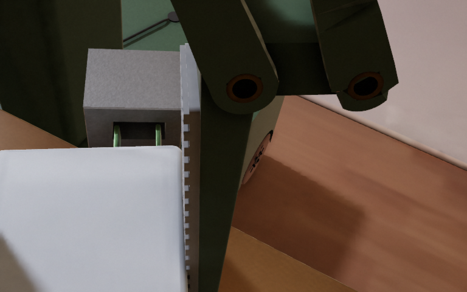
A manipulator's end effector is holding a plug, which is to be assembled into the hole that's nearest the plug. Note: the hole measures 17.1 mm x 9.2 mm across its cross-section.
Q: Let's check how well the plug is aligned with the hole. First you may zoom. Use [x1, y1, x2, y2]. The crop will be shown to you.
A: [40, 92, 240, 292]
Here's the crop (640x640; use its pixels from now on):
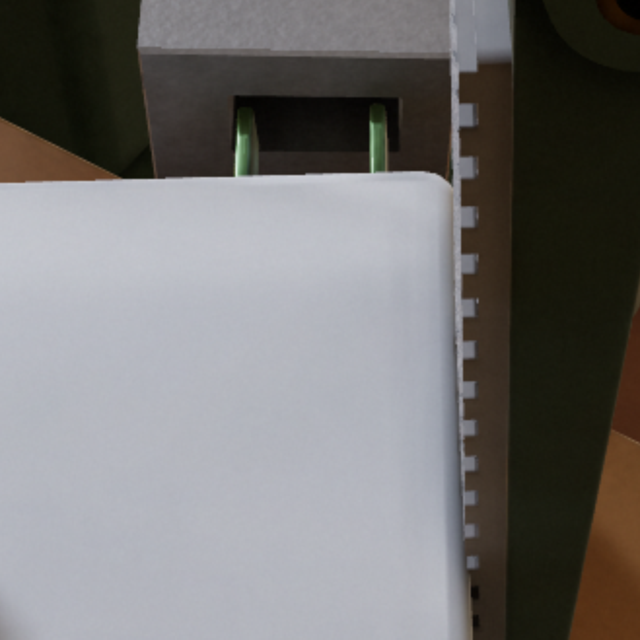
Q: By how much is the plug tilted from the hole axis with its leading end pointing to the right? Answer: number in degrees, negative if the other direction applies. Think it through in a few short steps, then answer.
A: Leading end at (313,123)
50 mm back along its center line: (302,610)
If it were straight, that would be at (305,607)
The difference has a component of 2.8 px to the left
At about 12.34 px/mm, that's 2.8 / 12.34 = 0.2 mm
Its rear end leans asin(0.2 / 50) = 0° that way
=> 0
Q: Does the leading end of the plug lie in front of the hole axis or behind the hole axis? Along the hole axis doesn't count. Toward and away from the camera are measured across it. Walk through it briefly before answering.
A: Leading end at (313,123), hole at (316,124)
Gap along the axis ≈ 1.9 mm
Pushed straight in, it lands at (314,108)
Its miss has a component of 15.9 px toward the viewer
Scale that way ≈ 6.09 px/mm
Offset = 15.9 / 6.09 = 2.6 mm
=> in front
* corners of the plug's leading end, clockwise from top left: (237,106), (385,102), (387,140), (244,144)
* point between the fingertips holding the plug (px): (161,585)
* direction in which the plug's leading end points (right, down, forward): [-0.08, -0.82, 0.57]
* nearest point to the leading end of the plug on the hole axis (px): (315,139)
